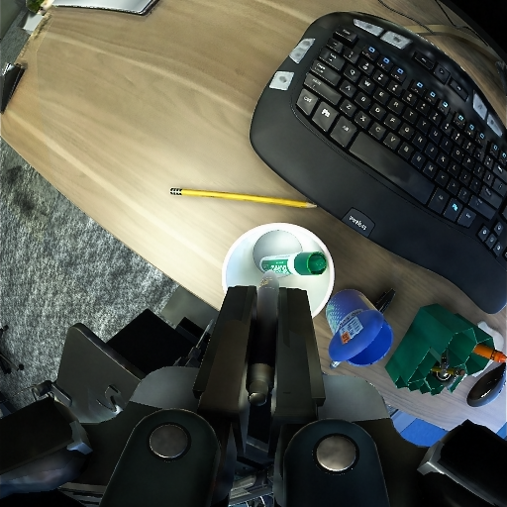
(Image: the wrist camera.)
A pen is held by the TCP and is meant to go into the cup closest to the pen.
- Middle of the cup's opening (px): (278, 279)
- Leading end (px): (270, 273)
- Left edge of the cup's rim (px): (225, 278)
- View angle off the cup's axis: 16.5°
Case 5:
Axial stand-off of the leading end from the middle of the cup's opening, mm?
Can't tell exactly from this far: roughly 19 to 40 mm. A closer look would settle it.
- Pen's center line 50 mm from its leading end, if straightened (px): (267, 300)
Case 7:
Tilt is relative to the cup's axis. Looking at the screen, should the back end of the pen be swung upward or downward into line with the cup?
downward
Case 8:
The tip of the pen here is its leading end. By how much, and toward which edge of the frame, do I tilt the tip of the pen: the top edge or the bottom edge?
6.4° toward the top edge
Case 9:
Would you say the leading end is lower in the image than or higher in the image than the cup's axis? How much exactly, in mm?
Higher, 12.1 mm
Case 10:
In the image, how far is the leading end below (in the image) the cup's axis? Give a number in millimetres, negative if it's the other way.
-12.1
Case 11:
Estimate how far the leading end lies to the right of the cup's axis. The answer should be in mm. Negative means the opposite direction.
-5.6
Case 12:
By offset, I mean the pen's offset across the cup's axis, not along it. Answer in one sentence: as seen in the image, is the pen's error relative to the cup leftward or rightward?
Its error is leftward.
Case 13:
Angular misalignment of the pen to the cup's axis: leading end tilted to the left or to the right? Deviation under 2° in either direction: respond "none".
none
